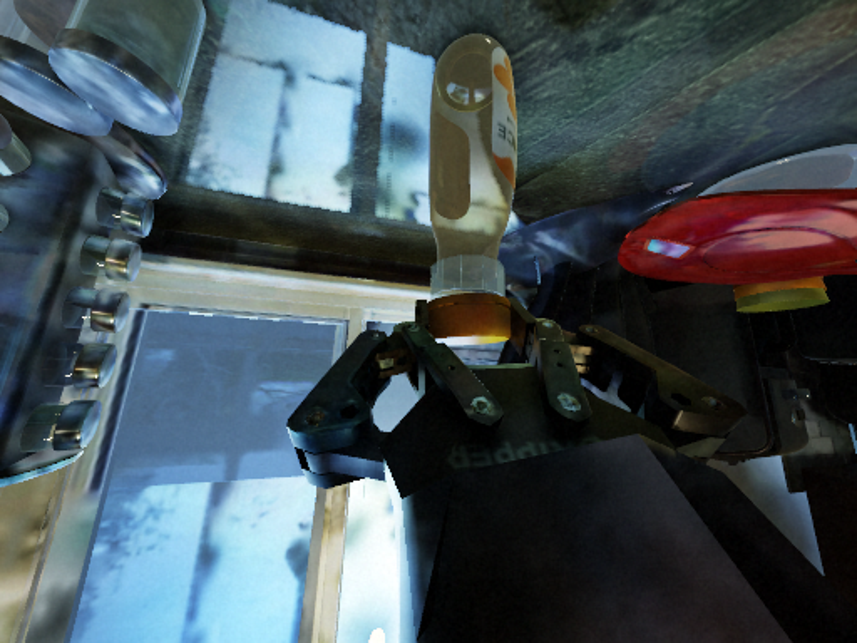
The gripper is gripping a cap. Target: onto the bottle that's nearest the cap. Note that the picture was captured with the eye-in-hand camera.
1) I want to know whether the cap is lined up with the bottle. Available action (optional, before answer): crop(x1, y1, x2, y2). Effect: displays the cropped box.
crop(400, 250, 570, 420)
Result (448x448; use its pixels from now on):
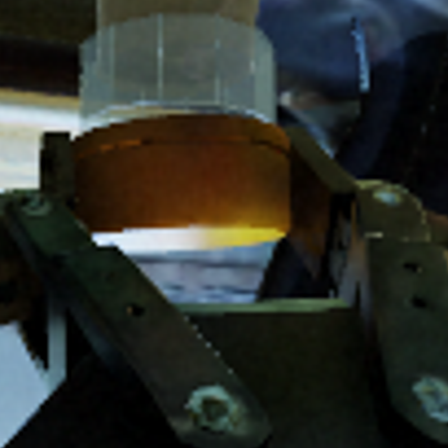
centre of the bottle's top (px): [173, 131]
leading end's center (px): [173, 145]
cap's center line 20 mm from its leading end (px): [177, 225]
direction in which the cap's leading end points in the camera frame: [-0.02, -0.98, 0.20]
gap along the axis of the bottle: 3.6 mm
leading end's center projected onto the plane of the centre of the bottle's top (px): [173, 131]
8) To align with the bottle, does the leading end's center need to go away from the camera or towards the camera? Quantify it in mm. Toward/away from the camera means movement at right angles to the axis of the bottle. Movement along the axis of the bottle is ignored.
Unclear from this view: somewhere between 11.0 mm towards and 5.0 mm away. I'd look again from closer, or from another side.
